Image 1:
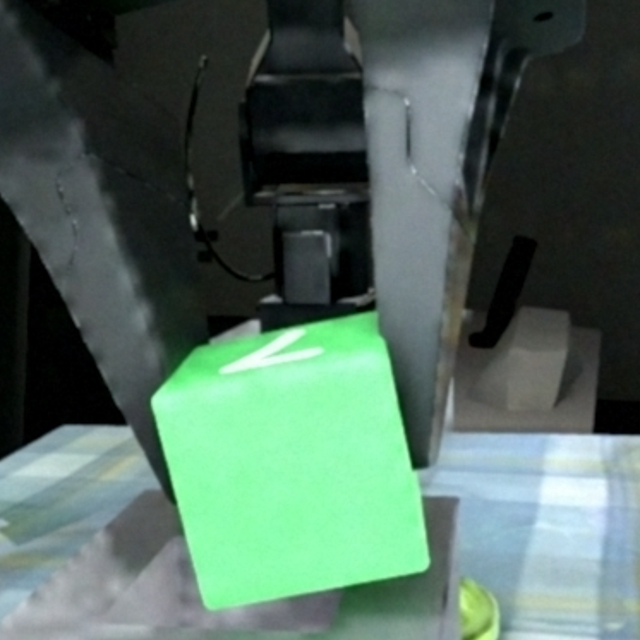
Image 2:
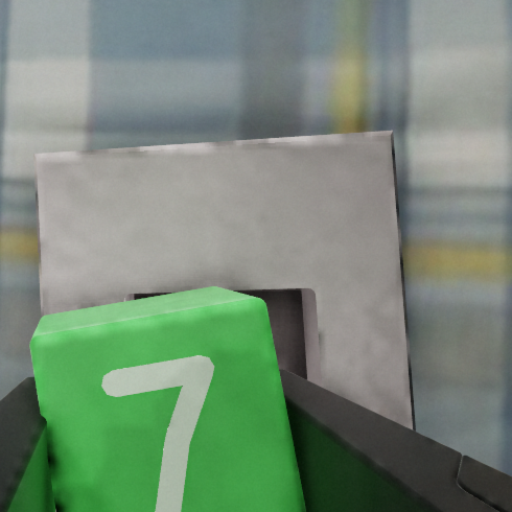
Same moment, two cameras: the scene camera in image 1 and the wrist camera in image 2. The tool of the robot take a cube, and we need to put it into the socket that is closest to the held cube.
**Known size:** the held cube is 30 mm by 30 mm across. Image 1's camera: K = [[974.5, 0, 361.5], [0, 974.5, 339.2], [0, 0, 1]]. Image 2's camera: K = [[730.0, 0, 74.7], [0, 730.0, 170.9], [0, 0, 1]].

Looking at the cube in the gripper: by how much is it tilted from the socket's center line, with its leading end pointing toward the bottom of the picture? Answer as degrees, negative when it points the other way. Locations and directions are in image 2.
3
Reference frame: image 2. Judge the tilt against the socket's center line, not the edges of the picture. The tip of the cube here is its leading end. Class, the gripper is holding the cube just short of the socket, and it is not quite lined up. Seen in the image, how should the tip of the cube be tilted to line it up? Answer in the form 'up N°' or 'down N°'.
up 3°
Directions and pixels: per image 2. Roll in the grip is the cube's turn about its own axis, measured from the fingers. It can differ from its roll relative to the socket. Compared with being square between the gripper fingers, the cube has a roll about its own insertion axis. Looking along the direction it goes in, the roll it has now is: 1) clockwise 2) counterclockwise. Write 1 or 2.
2
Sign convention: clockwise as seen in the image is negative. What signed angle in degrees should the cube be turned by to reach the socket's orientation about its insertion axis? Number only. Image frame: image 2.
-7
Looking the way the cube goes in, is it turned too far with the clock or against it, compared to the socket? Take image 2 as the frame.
Against it
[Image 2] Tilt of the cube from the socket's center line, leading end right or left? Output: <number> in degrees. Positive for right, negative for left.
-10
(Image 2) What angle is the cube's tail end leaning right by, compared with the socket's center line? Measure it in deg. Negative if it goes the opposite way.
10
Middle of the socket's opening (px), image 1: [241, 578]
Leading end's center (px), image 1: [323, 546]
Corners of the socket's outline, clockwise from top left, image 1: [173, 535], [361, 541], [328, 633], [97, 623]
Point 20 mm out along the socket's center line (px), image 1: [235, 448]
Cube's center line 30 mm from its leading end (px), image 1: [277, 348]
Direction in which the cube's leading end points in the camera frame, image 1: [0.20, 0.96, 0.19]
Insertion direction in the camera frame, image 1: [0.02, 0.98, 0.18]
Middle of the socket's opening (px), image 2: [223, 386]
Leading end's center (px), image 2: [145, 392]
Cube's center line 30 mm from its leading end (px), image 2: [169, 441]
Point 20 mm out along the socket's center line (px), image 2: [227, 421]
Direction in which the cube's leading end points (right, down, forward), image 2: [0.00, 0.10, 0.99]
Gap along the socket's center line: 6 mm
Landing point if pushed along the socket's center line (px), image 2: [147, 384]
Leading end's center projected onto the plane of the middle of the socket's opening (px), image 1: [324, 583]
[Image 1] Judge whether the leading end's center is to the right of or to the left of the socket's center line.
Right
